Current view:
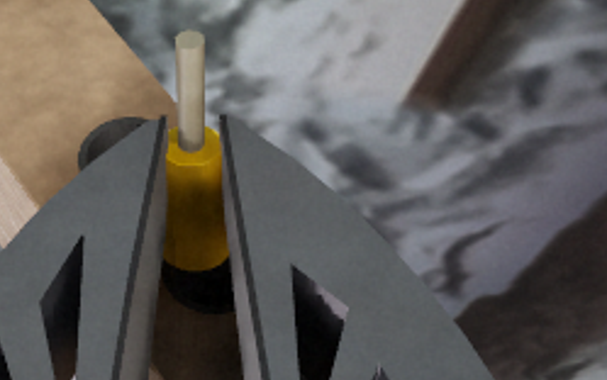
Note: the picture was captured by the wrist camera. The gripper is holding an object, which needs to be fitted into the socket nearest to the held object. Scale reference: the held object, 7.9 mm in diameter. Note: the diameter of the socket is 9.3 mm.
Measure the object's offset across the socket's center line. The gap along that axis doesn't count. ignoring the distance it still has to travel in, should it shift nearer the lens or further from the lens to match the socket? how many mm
nearer the lens, 1.6 mm
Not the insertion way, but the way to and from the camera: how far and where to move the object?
1.6 mm closer to the camera
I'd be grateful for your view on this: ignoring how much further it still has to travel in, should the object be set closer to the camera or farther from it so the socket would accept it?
closer
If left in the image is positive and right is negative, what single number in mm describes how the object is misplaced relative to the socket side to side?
+1.9 mm
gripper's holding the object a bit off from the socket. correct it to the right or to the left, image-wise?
to the right
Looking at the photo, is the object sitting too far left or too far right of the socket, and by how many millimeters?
Too far left, 1.9 mm
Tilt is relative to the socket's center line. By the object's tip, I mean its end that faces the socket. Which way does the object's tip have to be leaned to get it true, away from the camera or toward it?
Away
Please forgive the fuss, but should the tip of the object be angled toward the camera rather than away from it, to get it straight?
No
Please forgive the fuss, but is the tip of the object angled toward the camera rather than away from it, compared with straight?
Yes
